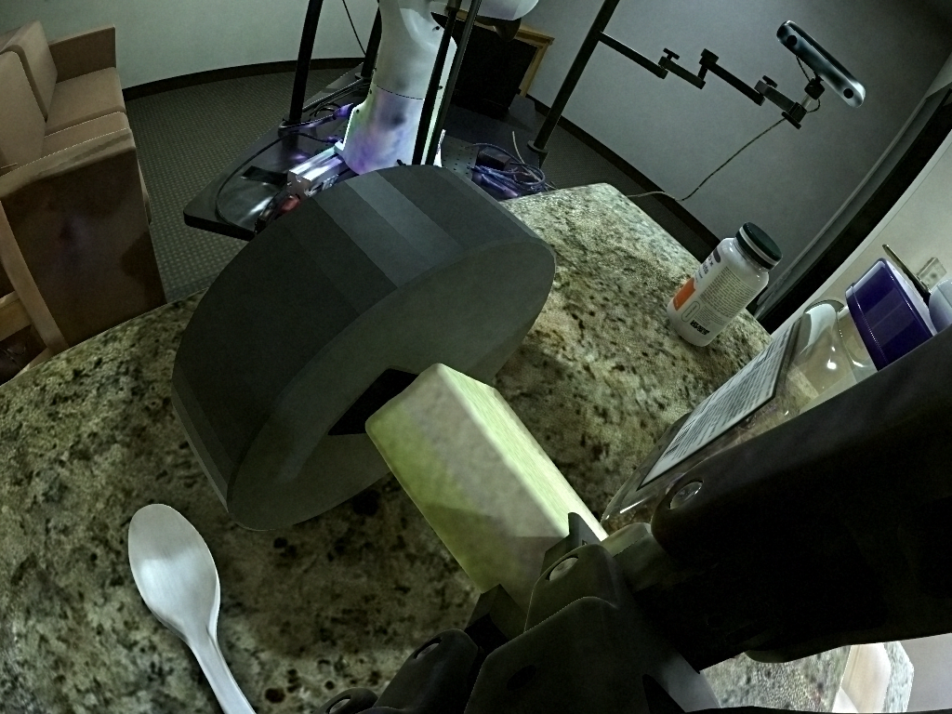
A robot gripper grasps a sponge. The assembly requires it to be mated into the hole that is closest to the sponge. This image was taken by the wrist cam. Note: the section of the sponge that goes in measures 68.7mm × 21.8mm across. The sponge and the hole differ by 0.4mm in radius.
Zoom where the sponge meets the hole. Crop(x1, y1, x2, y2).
crop(260, 220, 640, 600)
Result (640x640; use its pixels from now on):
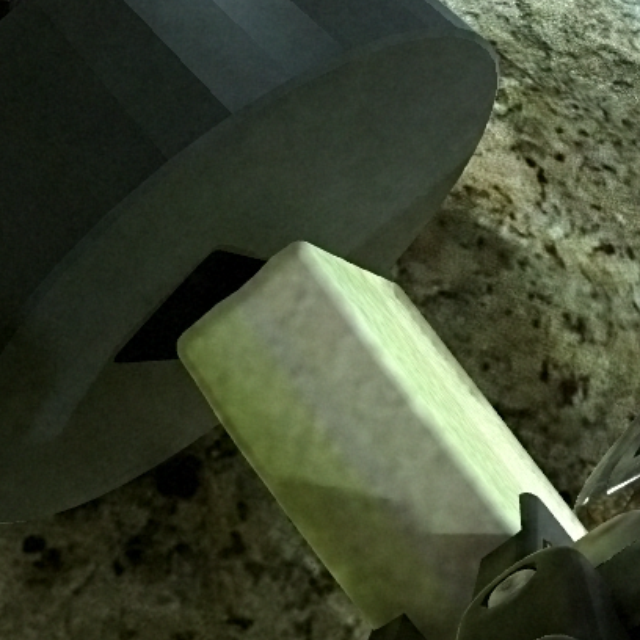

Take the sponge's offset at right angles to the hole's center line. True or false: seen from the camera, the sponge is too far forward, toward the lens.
True

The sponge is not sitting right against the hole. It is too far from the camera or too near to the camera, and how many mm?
Too near to the camera, by 8 mm.

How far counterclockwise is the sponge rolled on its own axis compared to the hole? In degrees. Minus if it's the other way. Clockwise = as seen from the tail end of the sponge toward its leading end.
-2

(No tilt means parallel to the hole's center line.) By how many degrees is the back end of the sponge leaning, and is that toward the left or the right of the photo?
6°, toward the left.

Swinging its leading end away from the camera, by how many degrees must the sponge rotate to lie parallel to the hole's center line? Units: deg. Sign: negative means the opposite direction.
1

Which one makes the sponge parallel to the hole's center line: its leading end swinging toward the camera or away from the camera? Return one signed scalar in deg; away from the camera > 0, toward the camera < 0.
1
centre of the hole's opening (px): (255, 313)
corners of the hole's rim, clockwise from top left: (214, 248), (349, 280), (279, 350), (107, 364)
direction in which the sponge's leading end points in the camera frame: [-0.59, -0.77, 0.25]
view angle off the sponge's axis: 77 degrees
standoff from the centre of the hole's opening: 7 mm
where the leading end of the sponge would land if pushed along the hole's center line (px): (281, 273)
